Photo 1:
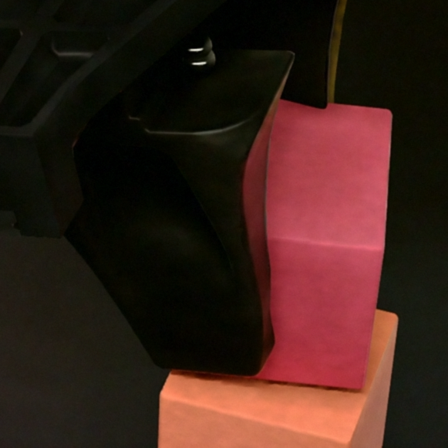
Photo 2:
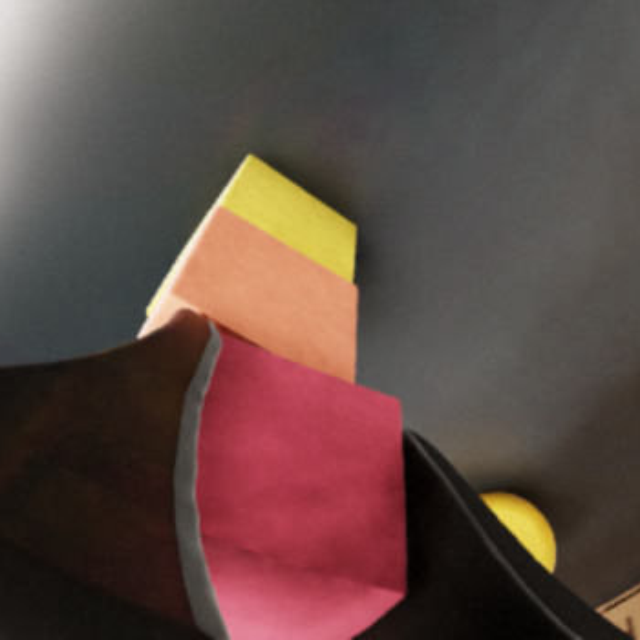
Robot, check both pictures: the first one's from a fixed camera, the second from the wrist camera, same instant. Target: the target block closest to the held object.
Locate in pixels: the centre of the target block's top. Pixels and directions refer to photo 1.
(281, 352)
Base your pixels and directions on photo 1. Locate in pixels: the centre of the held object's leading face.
(277, 310)
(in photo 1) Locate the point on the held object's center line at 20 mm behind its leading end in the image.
(282, 229)
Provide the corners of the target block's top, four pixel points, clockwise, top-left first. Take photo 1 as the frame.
(216, 266), (401, 312), (351, 444), (157, 395)
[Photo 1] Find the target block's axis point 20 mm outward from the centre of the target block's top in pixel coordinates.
(288, 271)
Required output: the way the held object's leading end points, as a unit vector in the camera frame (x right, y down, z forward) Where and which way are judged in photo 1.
[-0.06, 0.74, 0.67]
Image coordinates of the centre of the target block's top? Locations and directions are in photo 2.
(214, 411)
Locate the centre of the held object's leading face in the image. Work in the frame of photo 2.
(259, 431)
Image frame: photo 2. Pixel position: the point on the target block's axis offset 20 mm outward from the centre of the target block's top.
(185, 500)
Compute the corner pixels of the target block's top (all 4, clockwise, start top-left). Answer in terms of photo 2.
(167, 290), (358, 397), (252, 500), (92, 416)
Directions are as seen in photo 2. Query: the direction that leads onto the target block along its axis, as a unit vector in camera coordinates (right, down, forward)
[0.12, -0.39, 0.91]
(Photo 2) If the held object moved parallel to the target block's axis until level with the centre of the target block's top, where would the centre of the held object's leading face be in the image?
(261, 421)
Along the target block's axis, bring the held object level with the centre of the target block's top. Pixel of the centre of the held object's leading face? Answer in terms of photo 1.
(276, 320)
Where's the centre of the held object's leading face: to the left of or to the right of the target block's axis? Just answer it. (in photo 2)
Right
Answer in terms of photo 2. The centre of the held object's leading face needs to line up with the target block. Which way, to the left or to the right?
Left
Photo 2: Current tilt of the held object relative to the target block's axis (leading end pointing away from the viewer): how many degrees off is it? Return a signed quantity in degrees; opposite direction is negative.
1
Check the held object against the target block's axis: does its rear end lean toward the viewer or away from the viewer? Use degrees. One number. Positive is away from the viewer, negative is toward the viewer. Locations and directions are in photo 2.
-1
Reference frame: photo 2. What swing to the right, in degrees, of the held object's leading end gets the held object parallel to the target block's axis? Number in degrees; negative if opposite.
0
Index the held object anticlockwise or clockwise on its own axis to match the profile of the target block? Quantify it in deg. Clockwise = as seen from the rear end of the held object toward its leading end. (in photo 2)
11° clockwise
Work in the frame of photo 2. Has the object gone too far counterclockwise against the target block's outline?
Yes
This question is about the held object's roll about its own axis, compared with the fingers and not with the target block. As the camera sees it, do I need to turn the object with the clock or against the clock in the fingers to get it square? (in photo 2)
with
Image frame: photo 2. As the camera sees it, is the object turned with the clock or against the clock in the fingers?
against
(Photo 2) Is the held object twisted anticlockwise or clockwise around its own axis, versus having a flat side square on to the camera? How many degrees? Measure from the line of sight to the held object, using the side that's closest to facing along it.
10° clockwise
